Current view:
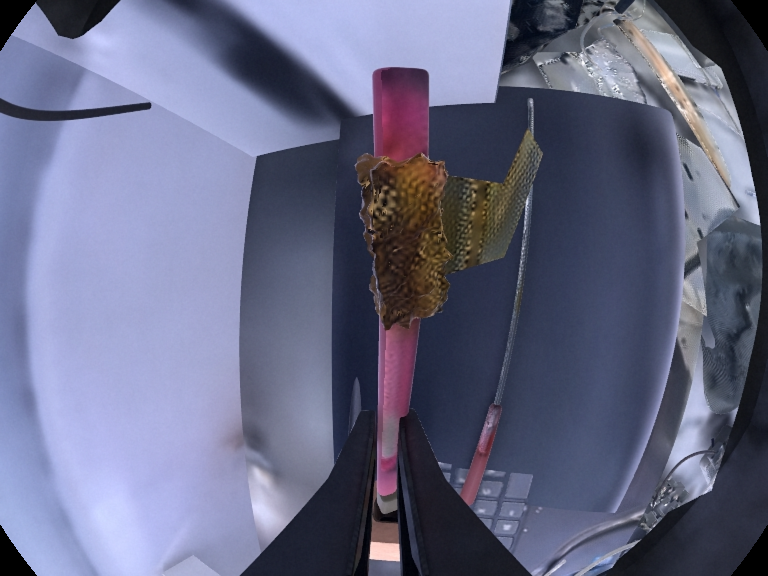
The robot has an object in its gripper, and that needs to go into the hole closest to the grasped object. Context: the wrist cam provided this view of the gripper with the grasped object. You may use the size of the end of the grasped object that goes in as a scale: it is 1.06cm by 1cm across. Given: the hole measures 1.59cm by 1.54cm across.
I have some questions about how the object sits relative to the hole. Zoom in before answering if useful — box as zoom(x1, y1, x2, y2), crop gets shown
zoom(330, 450, 430, 550)
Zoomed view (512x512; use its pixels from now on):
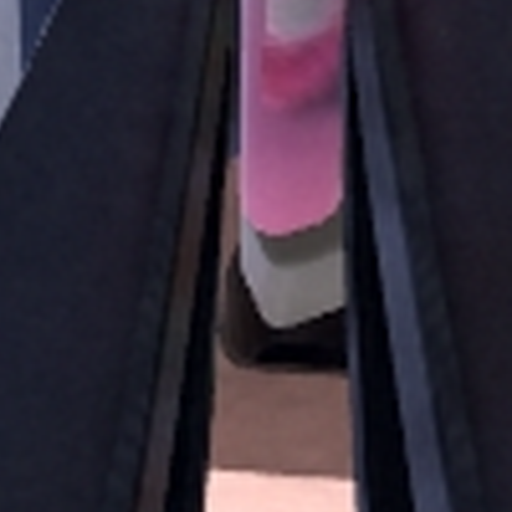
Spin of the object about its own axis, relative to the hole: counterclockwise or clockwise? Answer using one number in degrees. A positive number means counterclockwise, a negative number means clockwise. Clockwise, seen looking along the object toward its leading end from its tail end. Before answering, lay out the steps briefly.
Across its leading end, its midline runs from (251, 295) to (342, 263)
Matched to the hole, that would run from (248, 275) to (345, 283)
So it's rolled about 27° counterclockwise
Answer: +27
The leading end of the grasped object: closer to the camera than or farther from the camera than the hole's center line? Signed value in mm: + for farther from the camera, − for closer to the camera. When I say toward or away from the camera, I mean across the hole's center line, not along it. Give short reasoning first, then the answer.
Leading end at (297, 279), hole at (304, 304)
Gap along the axis ≈ 8.1 mm
Pushed straight in, it lands at (299, 305)
Its miss has a component of 0.9 px closer to the camera
Scale that way ≈ 7.93 px/mm
Offset = 0.9 / 7.93 = 0.1 mm
Answer: -0.1
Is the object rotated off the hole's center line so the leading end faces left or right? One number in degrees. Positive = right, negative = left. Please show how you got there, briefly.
Leading end at (297, 279)
50 mm back along its center line: (313, 99)
If it were straight, that would be at (280, 56)
The difference has a component of 29.9 px right
At about 12.57 px/mm, that's 29.9 / 12.57 = 2.4 mm
Its tail end leans asin(2.4 / 50) = 3° that way, so its leading end points left
Answer: -3
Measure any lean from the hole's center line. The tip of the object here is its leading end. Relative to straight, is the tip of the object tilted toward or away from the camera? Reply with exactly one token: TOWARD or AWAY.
AWAY
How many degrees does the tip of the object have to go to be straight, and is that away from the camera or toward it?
5°, toward the camera
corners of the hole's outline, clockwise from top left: (239, 239), (382, 248), (373, 370), (223, 359)
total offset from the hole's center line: 0.6 mm
